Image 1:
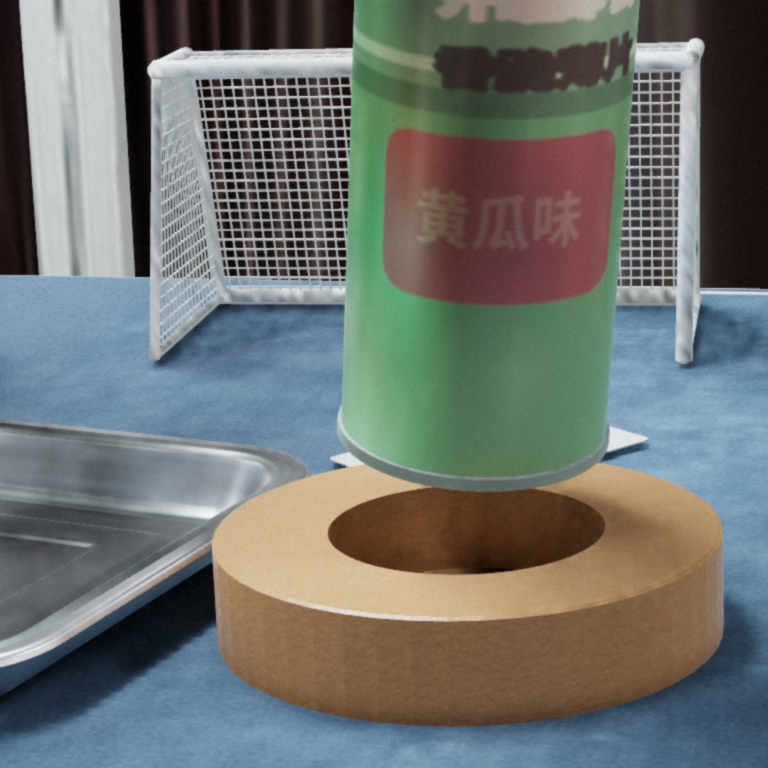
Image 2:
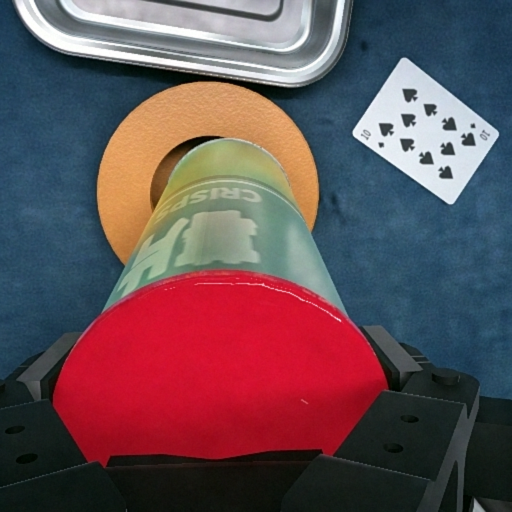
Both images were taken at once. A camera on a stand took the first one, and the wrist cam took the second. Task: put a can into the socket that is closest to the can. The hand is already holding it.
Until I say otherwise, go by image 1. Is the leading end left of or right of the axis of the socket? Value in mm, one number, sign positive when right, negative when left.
2.5
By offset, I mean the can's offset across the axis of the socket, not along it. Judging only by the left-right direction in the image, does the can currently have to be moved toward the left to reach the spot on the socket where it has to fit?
Yes
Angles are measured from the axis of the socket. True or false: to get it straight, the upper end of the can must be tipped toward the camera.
False
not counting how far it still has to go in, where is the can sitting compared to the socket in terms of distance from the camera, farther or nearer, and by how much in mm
farther, 7.5 mm
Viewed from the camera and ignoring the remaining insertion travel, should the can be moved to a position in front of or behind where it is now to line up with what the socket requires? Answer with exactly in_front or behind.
in_front
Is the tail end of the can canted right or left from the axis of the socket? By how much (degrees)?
4.5° right
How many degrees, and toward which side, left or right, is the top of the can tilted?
4.5 degrees, right
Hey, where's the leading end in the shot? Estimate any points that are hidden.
(472, 432)
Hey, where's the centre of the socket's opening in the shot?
(466, 527)
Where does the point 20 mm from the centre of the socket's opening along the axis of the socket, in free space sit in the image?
(463, 451)
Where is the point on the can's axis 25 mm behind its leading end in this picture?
(477, 341)
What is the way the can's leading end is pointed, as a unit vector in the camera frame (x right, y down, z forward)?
[-0.04, 0.92, 0.40]
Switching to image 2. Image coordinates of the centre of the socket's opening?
(211, 197)
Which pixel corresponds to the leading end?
(228, 202)
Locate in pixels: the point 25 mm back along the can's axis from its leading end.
(228, 214)
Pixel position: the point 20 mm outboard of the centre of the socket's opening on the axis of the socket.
(213, 201)
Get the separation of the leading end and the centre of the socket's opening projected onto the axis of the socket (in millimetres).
22.6
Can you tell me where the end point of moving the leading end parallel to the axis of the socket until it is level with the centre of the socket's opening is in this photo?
(224, 197)
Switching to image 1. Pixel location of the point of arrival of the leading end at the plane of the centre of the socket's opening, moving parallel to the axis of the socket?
(475, 517)
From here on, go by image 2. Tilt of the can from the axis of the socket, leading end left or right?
right
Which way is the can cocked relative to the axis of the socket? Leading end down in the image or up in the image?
up
